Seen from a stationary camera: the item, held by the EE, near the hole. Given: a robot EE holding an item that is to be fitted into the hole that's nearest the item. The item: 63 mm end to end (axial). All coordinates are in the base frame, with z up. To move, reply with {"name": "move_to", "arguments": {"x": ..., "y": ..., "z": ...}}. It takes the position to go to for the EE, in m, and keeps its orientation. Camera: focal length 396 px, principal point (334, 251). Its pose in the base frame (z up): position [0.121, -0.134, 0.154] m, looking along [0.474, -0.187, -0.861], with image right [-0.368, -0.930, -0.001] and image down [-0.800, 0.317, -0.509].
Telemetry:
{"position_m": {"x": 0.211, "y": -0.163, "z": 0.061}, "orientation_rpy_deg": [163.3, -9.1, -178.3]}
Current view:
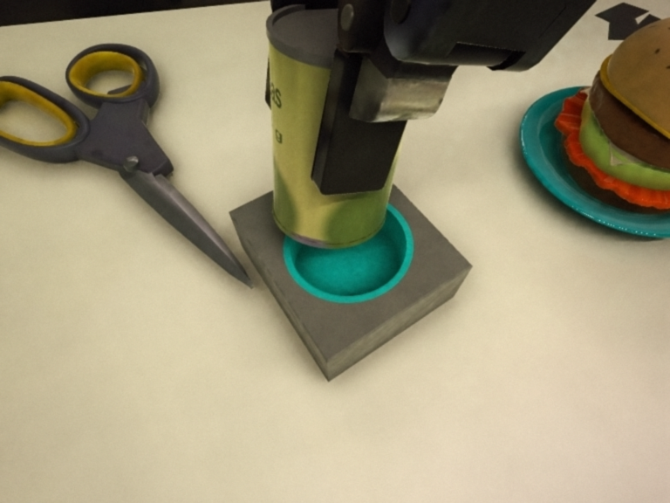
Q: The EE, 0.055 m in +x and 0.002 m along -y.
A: {"name": "move_to", "arguments": {"x": 0.266, "y": -0.165, "z": 0.061}}
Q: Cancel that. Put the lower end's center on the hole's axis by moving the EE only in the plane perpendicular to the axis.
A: {"name": "move_to", "arguments": {"x": 0.197, "y": -0.165, "z": 0.061}}
